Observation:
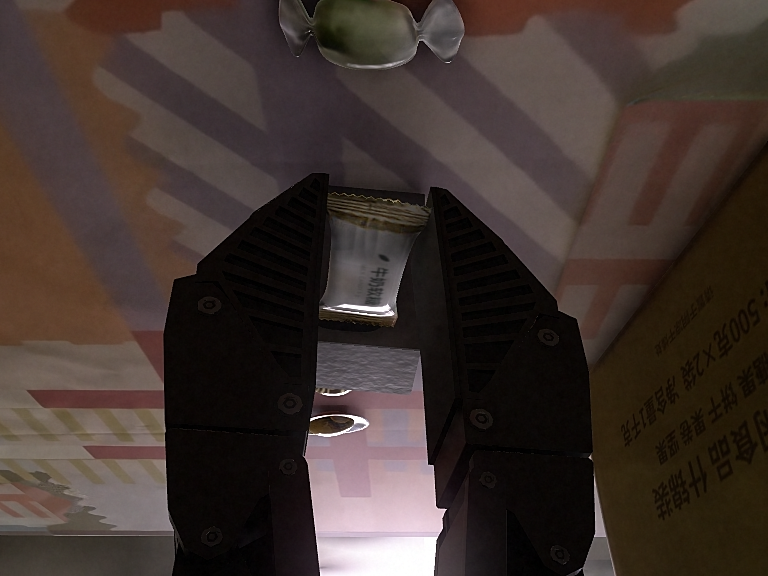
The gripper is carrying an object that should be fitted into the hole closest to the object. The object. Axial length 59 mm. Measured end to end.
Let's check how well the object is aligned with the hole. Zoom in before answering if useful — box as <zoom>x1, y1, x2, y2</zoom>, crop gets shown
<zoom>250, 130, 460, 340</zoom>
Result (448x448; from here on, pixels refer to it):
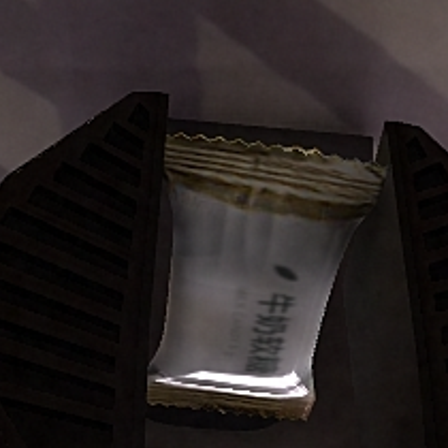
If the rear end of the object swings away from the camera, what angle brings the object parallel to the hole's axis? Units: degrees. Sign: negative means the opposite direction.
-1
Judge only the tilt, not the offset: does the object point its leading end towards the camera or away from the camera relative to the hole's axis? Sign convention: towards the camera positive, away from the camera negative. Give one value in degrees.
+1
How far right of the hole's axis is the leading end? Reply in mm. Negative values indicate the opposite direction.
+2.4
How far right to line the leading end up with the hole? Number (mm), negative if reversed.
-2.4
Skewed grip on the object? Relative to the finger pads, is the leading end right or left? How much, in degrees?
Right, 1 degree
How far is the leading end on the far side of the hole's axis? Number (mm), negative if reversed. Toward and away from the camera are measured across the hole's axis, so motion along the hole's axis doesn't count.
-2.5
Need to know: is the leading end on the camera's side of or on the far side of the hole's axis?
Camera's side
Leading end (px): (222, 411)
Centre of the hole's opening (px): (207, 403)
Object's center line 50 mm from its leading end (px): (266, 190)
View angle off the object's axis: 33 degrees
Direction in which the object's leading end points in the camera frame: [-0.14, 0.57, 0.81]
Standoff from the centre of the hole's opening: 2.1 mm
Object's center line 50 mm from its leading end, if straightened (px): (237, 192)
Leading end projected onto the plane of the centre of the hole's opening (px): (222, 418)
